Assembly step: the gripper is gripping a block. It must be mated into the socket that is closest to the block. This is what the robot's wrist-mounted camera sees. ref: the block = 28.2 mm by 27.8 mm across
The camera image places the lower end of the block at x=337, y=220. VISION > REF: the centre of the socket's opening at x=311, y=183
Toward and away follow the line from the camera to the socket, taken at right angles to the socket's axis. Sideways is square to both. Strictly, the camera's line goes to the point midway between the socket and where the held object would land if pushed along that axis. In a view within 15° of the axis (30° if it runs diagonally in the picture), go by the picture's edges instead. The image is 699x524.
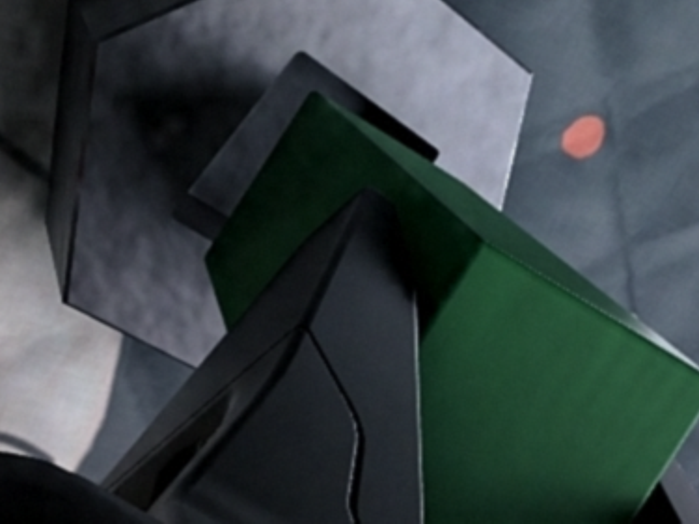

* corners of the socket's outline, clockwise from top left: x=299, y=48, x=442, y=152, x=321, y=305, x=168, y=216
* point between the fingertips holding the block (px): x=449, y=305
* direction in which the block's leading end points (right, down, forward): [-0.26, -0.17, 0.95]
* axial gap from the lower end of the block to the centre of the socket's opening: 6 mm
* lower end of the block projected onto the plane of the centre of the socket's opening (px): x=323, y=201
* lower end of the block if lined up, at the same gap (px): x=324, y=201
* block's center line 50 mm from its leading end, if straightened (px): x=497, y=434

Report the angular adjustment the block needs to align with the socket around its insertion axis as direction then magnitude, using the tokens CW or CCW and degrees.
CW 4

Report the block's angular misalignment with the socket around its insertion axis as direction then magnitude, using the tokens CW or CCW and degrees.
CCW 4

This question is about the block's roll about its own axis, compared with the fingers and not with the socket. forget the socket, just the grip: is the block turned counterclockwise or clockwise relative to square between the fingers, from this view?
counterclockwise

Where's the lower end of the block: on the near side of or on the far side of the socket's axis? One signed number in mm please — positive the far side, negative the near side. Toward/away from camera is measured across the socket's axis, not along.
4

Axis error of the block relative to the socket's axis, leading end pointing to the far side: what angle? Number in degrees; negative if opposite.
12
